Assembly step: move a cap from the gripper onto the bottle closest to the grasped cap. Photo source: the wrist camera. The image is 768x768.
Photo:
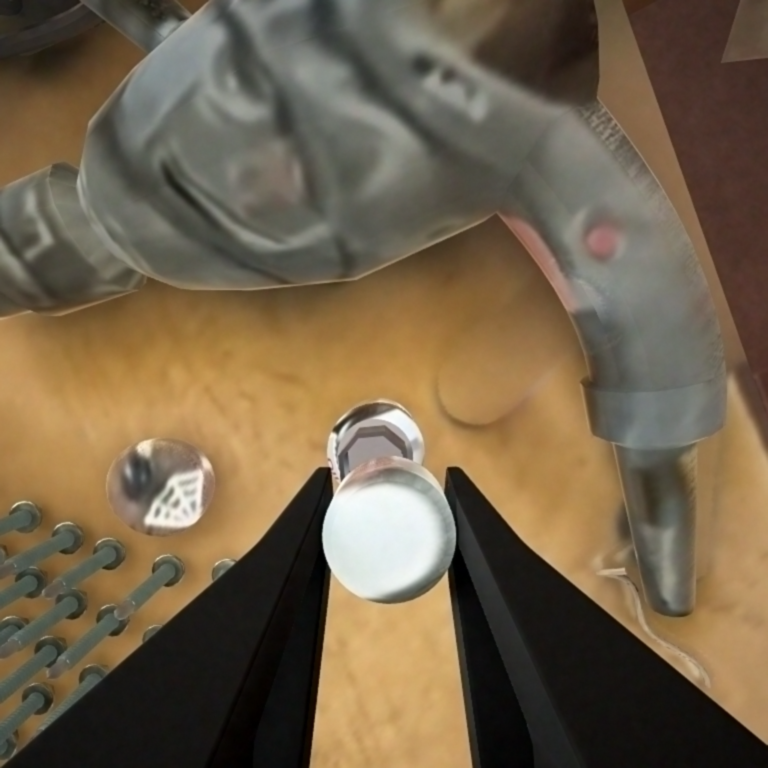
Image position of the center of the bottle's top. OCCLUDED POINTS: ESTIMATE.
(373, 466)
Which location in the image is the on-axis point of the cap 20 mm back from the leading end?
(388, 538)
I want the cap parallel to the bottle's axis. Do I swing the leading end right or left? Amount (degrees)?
Left, 1 degree
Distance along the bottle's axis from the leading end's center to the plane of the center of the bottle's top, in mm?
Can't tell exactly from nearly end-on: about 20 to 35 mm. A look from the side would settle it.
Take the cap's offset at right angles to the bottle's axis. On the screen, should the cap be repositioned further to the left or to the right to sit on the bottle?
It should be repositioned further to the left.
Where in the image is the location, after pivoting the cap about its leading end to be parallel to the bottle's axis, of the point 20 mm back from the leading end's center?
(390, 544)
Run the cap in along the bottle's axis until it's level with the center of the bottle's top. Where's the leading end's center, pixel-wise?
(389, 485)
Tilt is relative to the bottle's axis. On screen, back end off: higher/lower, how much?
Higher, 4°
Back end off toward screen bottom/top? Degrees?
Toward screen top, 4°
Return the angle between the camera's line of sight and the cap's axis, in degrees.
13 degrees
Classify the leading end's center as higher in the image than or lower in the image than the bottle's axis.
Lower
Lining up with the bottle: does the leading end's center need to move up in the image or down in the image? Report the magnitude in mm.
Up, 5.4 mm
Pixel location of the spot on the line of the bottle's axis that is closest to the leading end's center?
(370, 490)
